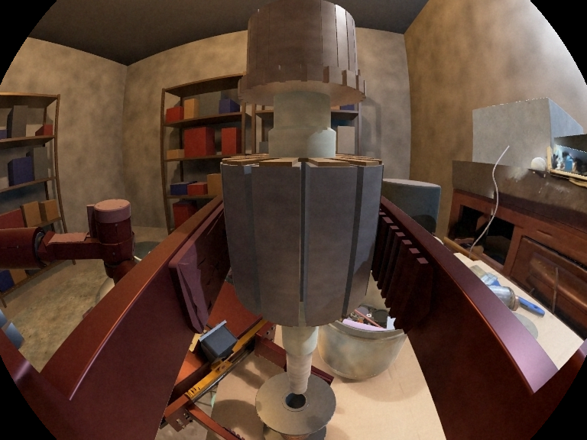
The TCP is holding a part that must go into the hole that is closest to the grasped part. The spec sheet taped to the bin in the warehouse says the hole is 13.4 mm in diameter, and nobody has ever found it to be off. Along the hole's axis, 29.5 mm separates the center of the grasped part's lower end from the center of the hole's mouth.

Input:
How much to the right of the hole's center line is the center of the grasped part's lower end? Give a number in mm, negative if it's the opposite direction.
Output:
1.4
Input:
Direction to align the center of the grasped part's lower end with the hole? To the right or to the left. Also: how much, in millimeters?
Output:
Left, 1.4 mm
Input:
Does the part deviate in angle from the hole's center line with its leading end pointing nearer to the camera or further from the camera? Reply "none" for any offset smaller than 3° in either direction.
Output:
Further
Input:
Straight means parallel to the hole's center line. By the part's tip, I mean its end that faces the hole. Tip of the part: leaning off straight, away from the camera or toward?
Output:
Away
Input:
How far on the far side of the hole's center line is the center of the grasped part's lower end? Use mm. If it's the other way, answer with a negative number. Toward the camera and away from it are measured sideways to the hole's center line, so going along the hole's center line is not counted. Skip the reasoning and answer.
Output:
-6.9
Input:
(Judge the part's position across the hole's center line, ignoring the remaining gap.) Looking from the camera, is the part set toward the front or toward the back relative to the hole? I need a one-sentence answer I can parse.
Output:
It is set toward the front.
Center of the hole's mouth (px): (295, 400)
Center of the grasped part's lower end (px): (298, 387)
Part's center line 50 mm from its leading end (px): (299, 335)
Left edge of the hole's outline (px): (285, 399)
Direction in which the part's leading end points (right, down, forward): [0.00, 0.94, 0.33]
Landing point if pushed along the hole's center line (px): (297, 408)
